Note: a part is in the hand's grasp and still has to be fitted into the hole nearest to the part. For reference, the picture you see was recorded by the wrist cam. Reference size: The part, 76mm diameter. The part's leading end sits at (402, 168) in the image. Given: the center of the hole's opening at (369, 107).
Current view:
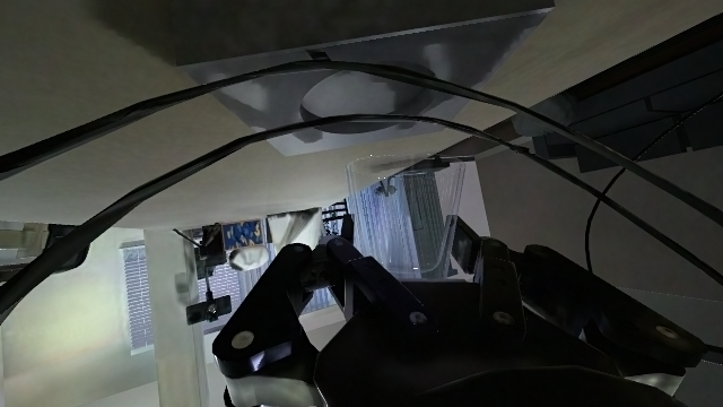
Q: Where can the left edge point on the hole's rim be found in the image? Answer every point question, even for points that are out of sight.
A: (305, 122)

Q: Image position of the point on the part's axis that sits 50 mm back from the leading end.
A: (401, 245)

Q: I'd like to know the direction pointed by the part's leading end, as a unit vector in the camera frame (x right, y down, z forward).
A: [0.02, -1.00, 0.07]

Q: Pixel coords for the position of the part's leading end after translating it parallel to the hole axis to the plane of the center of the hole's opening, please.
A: (393, 118)

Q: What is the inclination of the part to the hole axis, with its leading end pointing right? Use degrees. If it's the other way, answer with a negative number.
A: 11

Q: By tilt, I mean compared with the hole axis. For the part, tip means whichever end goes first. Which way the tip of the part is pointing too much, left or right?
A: It points too much to the right.

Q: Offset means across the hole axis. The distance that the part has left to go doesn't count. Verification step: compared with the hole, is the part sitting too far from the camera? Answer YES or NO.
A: YES

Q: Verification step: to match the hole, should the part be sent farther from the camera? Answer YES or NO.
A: NO
